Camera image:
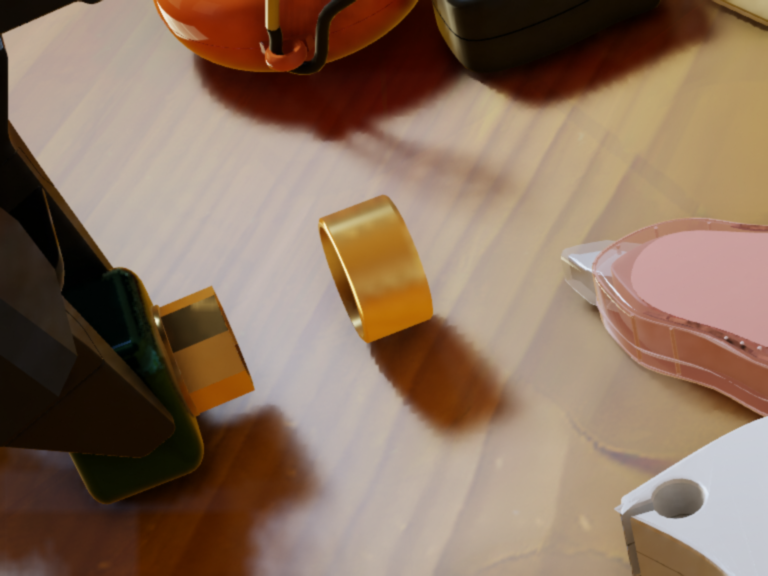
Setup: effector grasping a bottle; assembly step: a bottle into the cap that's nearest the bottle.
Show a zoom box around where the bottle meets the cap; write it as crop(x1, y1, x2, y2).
crop(110, 90, 490, 470)
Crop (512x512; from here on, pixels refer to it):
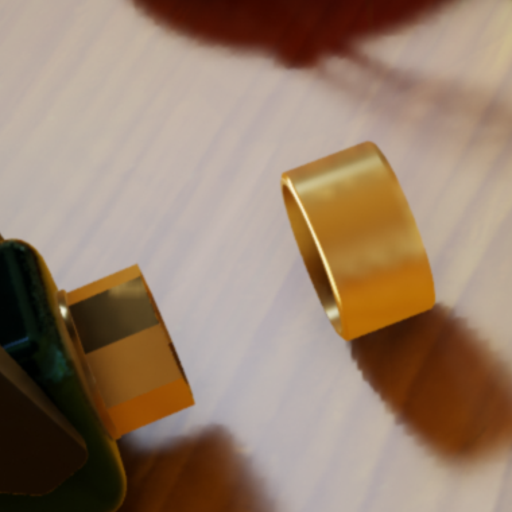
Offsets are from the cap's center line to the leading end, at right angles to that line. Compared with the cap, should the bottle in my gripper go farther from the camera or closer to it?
It should go farther from the camera.
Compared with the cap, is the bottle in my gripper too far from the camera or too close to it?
It's too close to the camera.
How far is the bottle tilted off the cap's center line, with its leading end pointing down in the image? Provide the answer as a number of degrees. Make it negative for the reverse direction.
0
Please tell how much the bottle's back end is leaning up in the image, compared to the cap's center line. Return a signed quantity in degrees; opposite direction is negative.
0
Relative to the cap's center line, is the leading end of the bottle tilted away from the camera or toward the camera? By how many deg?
4° toward
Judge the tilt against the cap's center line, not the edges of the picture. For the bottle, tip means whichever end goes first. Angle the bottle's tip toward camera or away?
away
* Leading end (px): (168, 333)
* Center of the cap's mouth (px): (311, 258)
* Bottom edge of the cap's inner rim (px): (340, 333)
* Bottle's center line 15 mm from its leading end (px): (83, 365)
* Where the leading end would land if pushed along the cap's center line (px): (320, 274)
